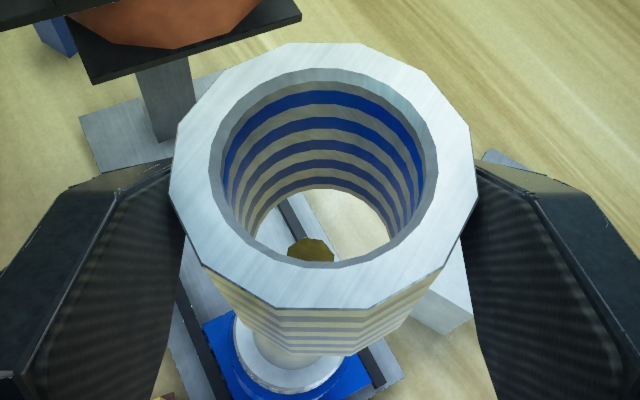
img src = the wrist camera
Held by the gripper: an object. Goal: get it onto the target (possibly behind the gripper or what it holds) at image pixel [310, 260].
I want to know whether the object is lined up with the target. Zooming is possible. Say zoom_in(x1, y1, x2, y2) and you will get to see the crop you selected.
zoom_in(130, 50, 480, 400)
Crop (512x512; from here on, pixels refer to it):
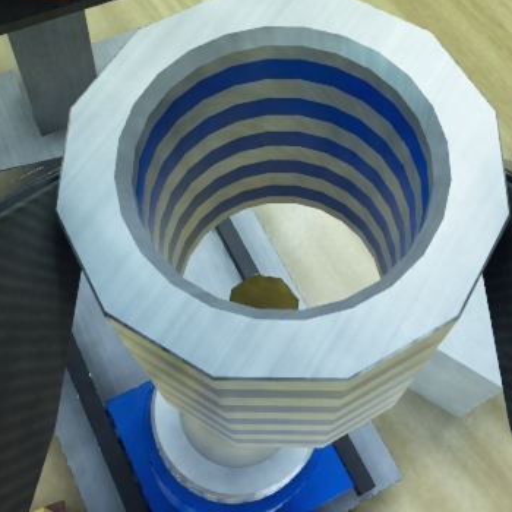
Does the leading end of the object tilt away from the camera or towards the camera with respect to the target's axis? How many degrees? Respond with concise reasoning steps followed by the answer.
If it were straight, the object would be seen about 21° from end-on
It's seen about 19° from end-on
Its upper end leans 21 - 19 = 2° towards the camera, so its leading end points away from the camera
Answer: 2° away
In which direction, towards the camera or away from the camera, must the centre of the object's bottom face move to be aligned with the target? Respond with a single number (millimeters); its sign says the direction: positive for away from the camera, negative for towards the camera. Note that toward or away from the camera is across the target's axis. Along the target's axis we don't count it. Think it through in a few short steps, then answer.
Leading end at [281, 296], target at [263, 307]
Gap along the axis ≈ 4.5 mm
Pushed straight on, it lands at [278, 306]
Its miss has a component of 5.6 px away from the camera
Scale that way ≈ 5.78 px/mm
Offset = 5.6 / 5.78 = 1.0 mm
Answer: -1.0
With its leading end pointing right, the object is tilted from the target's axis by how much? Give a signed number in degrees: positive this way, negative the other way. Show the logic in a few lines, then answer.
Leading end at [281, 296]
30 mm back along its center line: [282, 216]
If it were straight, that would be at [308, 211]
The difference has a component of 23.9 px left
At about 8.23 px/mm, that's 23.9 / 8.23 = 2.9 mm
Its upper end leans asin(2.9 / 30) = 6° that way, so its leading end points right
Answer: +6
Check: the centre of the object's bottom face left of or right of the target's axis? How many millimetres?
2.3 mm right
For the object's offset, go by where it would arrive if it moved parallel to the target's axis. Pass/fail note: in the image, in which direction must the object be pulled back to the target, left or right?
Left
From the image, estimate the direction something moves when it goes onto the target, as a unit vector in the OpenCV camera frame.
[-0.11, 0.44, 0.89]
